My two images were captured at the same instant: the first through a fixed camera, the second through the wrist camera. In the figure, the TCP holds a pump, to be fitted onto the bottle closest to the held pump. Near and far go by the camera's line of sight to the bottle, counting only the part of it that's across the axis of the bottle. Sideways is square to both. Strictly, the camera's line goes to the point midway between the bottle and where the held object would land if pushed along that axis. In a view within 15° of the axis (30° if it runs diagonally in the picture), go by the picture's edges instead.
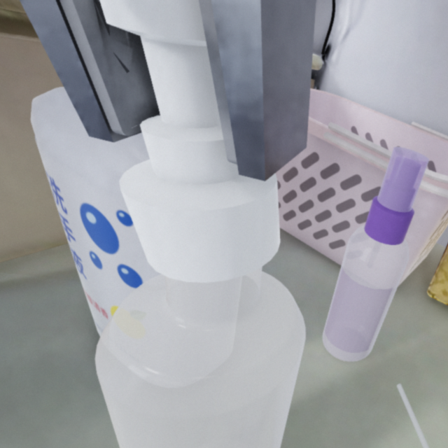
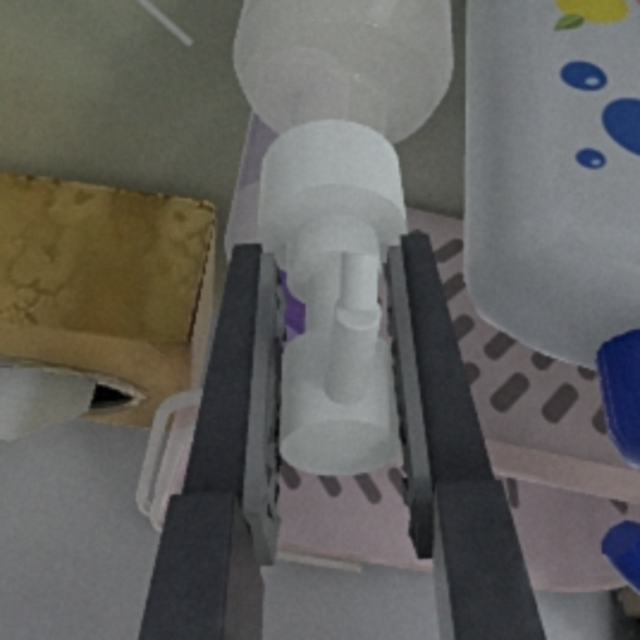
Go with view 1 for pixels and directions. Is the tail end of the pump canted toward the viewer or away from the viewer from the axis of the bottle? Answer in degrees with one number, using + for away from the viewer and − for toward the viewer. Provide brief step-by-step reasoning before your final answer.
If it were straight, the pump would be seen about 56° from end-on
It's seen about 54° from end-on
Its tail end leans 56 - 54 = 2° toward the viewer, so its leading end points away from the viewer
So: -2
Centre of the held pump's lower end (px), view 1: [218, 244]
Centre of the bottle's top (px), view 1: [215, 293]
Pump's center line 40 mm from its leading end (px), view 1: [162, 7]
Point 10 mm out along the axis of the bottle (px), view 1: [216, 259]
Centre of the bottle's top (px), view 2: [337, 111]
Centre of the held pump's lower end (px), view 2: [330, 169]
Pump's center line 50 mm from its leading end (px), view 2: [342, 439]
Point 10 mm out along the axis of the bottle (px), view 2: [333, 150]
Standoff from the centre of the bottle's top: 14.1 mm
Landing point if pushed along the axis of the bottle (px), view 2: [335, 112]
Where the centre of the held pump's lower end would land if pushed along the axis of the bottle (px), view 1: [218, 293]
